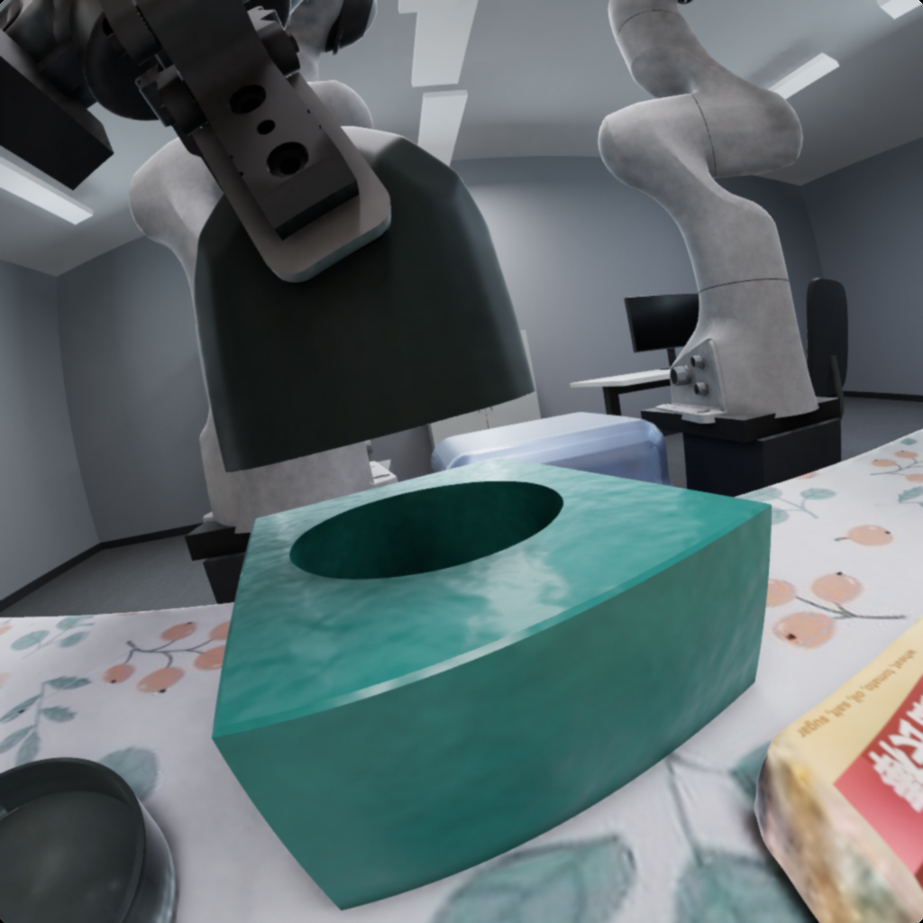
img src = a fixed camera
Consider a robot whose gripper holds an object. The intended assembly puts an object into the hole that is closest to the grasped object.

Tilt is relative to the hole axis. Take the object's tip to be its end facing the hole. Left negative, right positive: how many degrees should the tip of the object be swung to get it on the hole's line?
-3°
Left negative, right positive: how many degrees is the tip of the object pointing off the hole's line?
3°
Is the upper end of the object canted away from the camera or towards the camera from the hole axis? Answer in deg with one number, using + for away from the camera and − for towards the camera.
1
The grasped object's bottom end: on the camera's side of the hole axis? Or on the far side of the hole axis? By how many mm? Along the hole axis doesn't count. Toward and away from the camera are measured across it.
camera's side, 18 mm
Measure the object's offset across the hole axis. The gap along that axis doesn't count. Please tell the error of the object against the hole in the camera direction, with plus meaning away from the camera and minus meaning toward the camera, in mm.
-18 mm
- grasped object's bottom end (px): (379, 426)
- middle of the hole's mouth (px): (424, 518)
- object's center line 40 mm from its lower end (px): (343, 271)
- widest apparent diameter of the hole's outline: 279 px
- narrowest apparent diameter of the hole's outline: 82 px
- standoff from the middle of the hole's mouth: 30 mm
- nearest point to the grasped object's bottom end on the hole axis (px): (404, 417)
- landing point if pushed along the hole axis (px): (404, 542)
